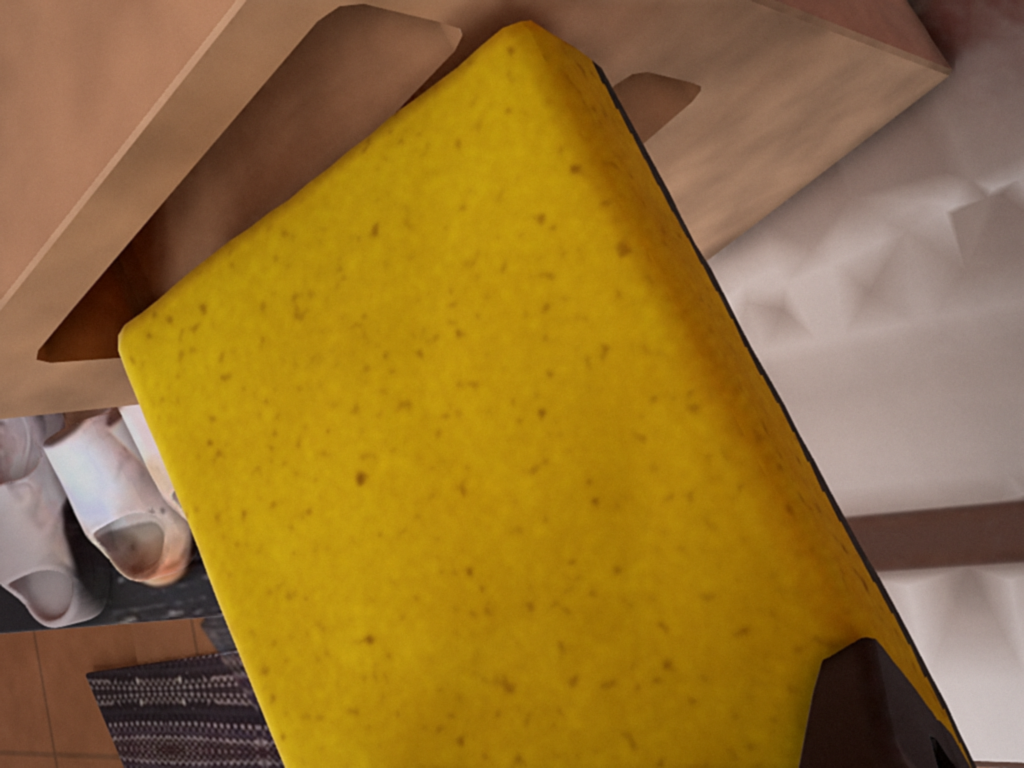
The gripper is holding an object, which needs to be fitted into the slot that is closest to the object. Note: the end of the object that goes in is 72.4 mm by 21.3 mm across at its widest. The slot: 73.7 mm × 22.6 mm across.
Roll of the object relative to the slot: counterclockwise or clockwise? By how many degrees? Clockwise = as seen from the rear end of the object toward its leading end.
clockwise, 11.0°
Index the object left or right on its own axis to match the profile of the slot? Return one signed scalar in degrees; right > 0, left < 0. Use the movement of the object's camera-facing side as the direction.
-11.0
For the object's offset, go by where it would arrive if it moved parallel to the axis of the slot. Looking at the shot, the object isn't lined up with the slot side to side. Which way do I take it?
Left
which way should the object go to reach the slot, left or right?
left
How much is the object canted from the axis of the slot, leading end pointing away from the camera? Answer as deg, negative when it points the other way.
-1.0
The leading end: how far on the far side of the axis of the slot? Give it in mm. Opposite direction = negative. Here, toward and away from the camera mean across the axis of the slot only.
1.2
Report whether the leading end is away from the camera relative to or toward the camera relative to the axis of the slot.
away
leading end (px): (338,193)
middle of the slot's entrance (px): (233,209)
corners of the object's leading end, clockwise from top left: (106,327), (515,3), (587,49), (206,335)
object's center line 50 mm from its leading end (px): (503,542)
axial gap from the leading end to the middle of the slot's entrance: 3.5 mm
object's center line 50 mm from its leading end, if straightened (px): (511,537)
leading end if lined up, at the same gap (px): (244,231)
